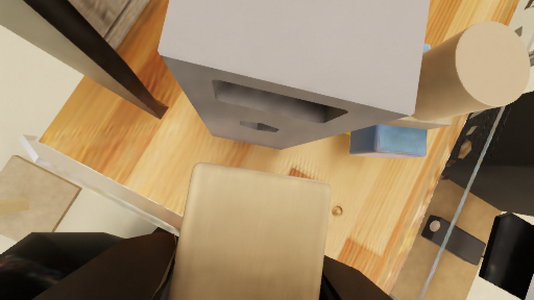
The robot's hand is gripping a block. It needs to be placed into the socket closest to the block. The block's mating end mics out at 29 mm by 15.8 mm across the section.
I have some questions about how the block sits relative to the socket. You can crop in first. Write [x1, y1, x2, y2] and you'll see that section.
[60, 0, 360, 300]
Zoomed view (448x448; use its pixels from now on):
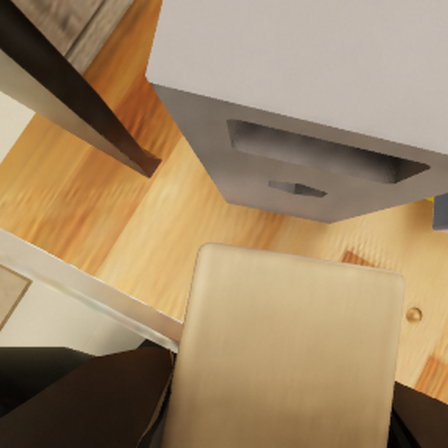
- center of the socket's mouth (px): [323, 157]
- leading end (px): [302, 257]
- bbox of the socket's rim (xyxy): [225, 116, 435, 185]
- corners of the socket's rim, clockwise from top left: [225, 116], [435, 166], [391, 185], [232, 149]
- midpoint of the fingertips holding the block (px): [267, 437]
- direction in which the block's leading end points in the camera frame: [0.15, -0.98, 0.13]
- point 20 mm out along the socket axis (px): [300, 277]
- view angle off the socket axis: 75 degrees
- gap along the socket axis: 17 mm
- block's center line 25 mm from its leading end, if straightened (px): [270, 422]
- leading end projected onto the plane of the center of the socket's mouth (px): [322, 153]
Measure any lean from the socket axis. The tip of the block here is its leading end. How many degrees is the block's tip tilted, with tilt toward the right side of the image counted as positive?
-2°
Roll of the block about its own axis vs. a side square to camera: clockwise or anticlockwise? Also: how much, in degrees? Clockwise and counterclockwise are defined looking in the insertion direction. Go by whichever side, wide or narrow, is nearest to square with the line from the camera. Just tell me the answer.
clockwise, 3 degrees
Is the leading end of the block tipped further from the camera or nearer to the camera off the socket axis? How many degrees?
further, 3 degrees
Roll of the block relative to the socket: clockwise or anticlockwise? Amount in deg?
anticlockwise, 5 degrees
